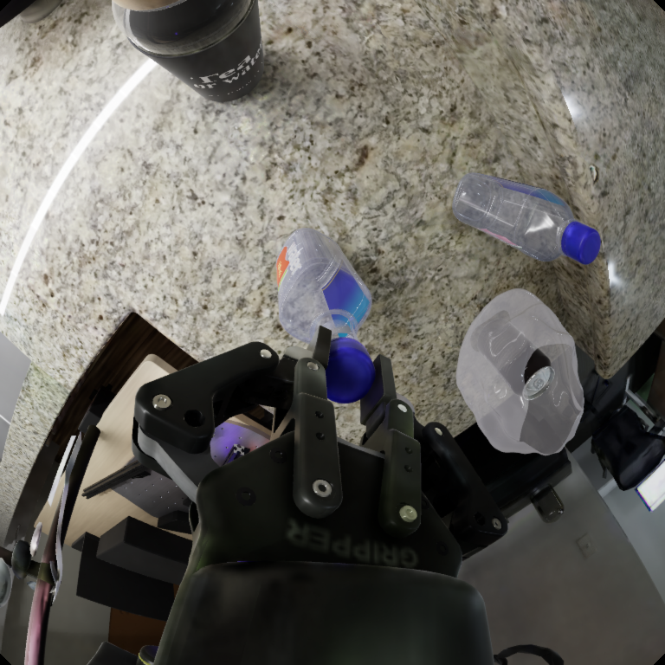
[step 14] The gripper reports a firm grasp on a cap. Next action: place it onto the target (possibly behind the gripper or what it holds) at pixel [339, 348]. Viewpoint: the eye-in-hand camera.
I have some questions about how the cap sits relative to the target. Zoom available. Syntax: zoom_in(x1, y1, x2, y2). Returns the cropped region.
zoom_in(280, 300, 400, 420)
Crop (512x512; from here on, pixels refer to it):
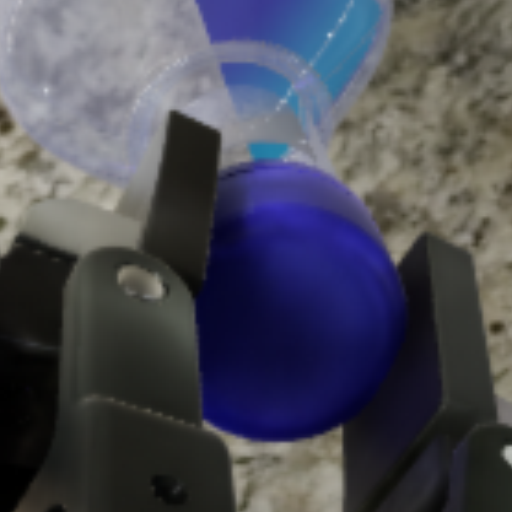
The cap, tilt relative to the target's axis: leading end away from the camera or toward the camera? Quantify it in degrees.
Away, 19°
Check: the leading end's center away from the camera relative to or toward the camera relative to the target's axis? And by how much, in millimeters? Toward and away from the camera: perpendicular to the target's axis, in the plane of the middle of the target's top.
Toward, 4 mm
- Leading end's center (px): (267, 273)
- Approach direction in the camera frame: [-0.17, -0.52, 0.84]
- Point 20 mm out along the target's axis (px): (282, 291)
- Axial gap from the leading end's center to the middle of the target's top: 20 mm
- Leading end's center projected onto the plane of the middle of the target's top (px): (239, 188)
